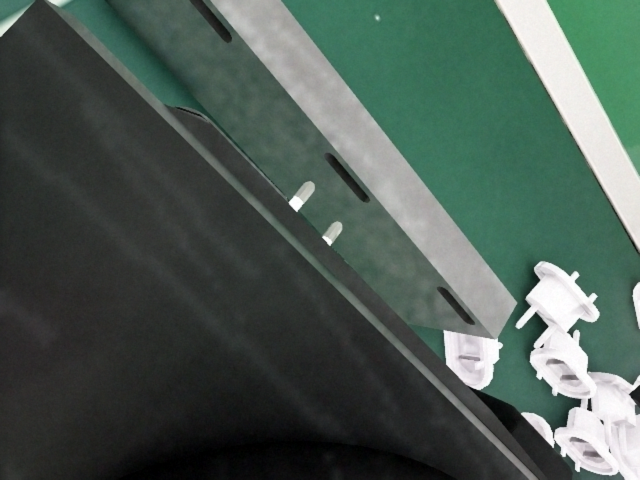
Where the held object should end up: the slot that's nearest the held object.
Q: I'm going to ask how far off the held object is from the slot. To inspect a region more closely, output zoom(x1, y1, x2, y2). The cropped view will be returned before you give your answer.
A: zoom(270, 110, 420, 260)
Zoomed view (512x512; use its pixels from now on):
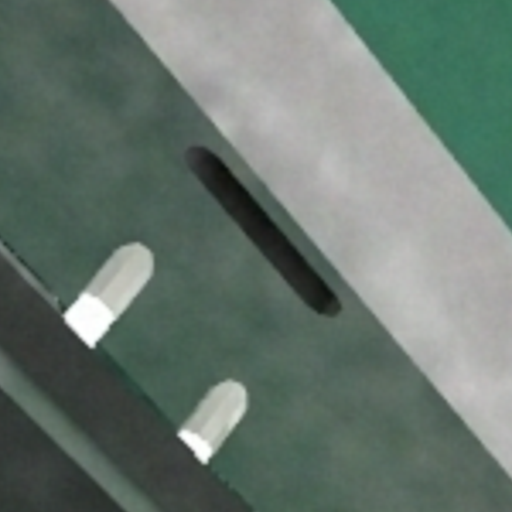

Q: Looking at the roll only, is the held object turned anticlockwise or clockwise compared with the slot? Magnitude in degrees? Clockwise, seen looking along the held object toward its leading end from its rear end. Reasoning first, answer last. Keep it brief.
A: Across its leading end, its midline runs from (133, 238) to (245, 399)
Matched to the slot, that would run from (116, 241) to (262, 399)
So it's rolled about 15° clockwise
Final answer: Clockwise, 15 degrees

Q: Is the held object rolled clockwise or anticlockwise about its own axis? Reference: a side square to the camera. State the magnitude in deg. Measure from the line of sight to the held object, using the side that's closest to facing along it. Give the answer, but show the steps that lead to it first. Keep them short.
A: Across its leading end, its midline runs from (133, 238) to (245, 399)
Square to the camera, that would run from (102, 252) to (279, 391)
So it's rolled about 34° clockwise
Final answer: Clockwise, 34 degrees

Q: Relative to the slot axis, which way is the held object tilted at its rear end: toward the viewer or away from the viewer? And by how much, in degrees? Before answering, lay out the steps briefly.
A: If it were straight, the held object would be seen about 65° from end-on
It's seen about 63° from end-on
Its rear end leans 65 - 63 = 2° toward the viewer, so its leading end points away from the viewer
Final answer: Toward, 2 degrees

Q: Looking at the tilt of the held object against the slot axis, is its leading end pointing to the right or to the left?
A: Left

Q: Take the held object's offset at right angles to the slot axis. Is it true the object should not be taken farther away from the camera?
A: No

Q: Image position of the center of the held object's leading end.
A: (191, 322)

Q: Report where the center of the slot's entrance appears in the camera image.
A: (263, 233)

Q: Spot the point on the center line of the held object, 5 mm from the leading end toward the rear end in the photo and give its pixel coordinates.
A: (161, 360)

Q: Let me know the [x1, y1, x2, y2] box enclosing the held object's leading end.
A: [118, 238, 259, 401]

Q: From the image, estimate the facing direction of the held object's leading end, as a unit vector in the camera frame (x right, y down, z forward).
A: [0.55, -0.73, 0.40]

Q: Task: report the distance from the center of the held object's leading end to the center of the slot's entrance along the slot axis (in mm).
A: 15.9 mm

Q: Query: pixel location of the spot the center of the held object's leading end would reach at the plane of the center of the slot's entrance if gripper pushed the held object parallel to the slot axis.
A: (287, 207)
